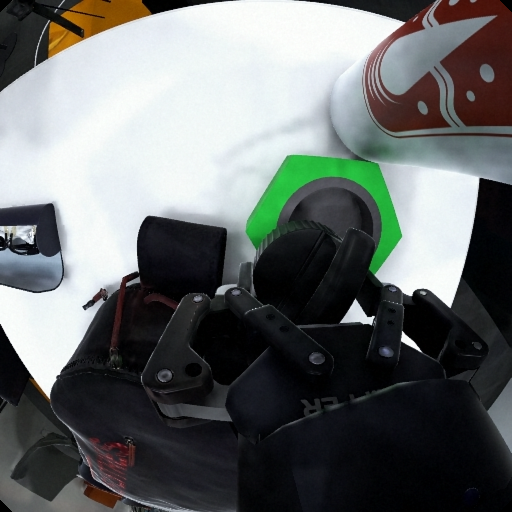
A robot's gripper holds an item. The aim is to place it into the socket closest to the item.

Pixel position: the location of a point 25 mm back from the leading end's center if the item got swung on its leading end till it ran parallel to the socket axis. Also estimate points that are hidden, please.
(307, 281)
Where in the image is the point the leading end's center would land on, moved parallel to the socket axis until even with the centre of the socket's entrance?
(298, 259)
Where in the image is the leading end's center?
(300, 264)
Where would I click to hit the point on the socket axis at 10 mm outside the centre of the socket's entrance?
(336, 237)
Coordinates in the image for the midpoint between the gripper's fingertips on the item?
(301, 269)
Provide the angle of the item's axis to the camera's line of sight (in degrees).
27
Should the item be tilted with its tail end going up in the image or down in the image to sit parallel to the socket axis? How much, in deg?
1° up
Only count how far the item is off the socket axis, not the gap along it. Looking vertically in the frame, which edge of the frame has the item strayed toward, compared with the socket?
The bottom edge
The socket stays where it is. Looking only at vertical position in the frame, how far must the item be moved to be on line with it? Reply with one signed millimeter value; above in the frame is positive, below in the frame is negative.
+20.8 mm
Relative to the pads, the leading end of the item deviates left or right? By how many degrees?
0°
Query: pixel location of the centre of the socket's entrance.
(332, 233)
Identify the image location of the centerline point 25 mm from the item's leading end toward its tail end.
(307, 281)
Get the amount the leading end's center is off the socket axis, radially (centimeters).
3.25
